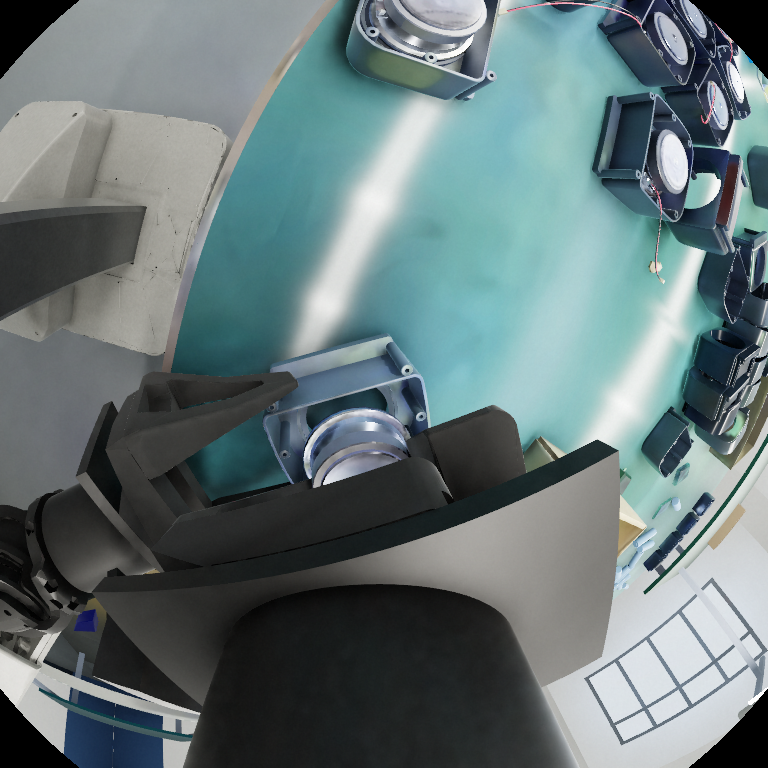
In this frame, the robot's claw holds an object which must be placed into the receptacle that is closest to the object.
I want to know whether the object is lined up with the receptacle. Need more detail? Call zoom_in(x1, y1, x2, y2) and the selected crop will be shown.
zoom_in(220, 290, 490, 560)
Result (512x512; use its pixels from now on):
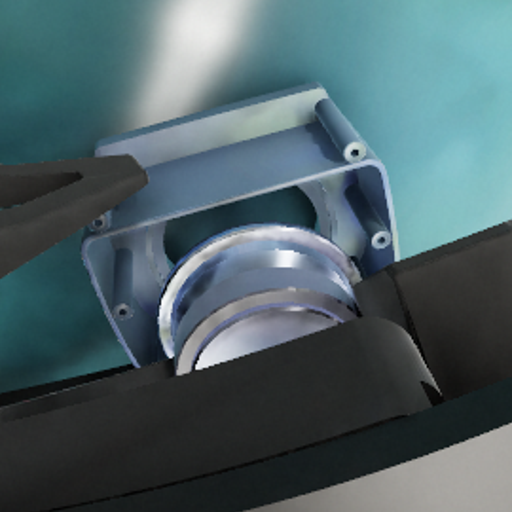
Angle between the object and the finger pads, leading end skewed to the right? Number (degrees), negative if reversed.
-3
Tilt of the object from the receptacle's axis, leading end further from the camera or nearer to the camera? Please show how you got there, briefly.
If it were straight, the object would be seen about 41° from end-on
It's seen about 36° from end-on
Its rear end leans 41 - 36 = 5° nearer to the camera, so its leading end points further from the camera
Answer: Further
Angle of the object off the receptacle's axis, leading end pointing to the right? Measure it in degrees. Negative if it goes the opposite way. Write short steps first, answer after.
Leading end at (261, 312)
10 mm back along its center line: (267, 336)
If it were straight, that would be at (268, 338)
The difference has a component of 0.4 px to the left
At about 4.17 px/mm, that's 0.4 / 4.17 = 0.1 mm
Its rear end leans asin(0.1 / 10) = 1° that way, so its leading end points to the right
Answer: +1
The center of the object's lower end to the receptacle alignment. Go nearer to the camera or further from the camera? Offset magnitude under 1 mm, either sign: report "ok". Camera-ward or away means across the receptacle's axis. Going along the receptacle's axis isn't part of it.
ok
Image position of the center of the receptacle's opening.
(256, 291)
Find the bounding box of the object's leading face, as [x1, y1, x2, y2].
[158, 220, 360, 389]
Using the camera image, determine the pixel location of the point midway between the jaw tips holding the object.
(272, 348)
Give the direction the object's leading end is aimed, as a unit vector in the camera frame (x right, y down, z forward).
[-0.21, -0.39, 0.90]
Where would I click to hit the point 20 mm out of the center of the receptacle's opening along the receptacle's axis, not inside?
(269, 341)
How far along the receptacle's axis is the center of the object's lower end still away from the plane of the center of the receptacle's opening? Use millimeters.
8.7 mm
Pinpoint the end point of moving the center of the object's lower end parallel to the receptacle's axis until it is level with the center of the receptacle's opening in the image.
(255, 291)
